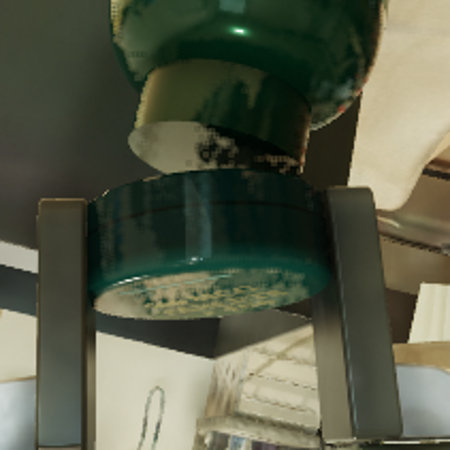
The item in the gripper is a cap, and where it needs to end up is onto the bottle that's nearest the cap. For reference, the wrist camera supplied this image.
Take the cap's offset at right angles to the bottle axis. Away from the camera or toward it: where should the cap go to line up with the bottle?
Away from it

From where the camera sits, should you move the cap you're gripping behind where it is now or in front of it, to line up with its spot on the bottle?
Behind

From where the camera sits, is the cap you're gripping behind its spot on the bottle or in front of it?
In front

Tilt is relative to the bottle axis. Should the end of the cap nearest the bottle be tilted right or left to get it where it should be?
right

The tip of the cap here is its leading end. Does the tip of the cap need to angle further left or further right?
Further right

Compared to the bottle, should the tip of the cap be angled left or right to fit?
Right.

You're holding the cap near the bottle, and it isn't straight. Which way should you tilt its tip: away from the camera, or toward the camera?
toward
